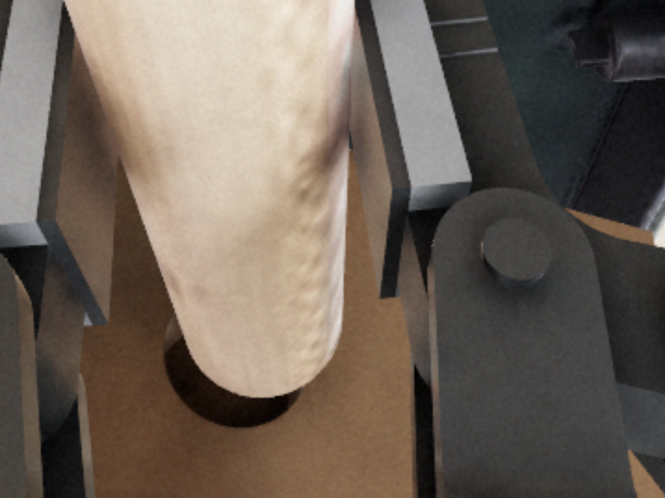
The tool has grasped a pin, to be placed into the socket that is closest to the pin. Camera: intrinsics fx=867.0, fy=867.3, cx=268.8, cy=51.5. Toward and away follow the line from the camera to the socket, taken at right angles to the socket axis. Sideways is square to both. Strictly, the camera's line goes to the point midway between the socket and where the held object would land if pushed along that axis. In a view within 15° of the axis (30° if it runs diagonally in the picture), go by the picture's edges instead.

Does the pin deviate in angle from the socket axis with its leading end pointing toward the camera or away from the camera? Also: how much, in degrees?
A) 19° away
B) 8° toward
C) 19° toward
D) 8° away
D
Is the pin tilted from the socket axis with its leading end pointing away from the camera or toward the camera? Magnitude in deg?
Away, 8°
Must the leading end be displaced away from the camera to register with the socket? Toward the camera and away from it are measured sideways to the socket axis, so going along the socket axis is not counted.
Yes
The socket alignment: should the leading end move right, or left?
Left
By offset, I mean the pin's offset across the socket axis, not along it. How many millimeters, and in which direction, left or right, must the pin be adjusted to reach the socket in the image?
2 mm, left
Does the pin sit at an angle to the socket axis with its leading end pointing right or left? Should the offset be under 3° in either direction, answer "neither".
Right
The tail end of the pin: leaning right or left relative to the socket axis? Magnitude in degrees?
Left, 11°
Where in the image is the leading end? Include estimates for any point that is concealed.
[263, 318]
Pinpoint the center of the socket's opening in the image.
[237, 350]
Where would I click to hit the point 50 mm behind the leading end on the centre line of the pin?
[241, 173]
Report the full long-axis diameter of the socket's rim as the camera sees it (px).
150 px
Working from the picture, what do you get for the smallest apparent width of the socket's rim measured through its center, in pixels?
142 px
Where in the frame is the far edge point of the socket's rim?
[263, 288]
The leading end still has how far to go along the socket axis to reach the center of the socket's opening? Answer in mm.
24 mm
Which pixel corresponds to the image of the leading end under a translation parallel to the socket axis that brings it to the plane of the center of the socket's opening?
[240, 372]
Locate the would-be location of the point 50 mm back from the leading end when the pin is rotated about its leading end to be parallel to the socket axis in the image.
[331, 157]
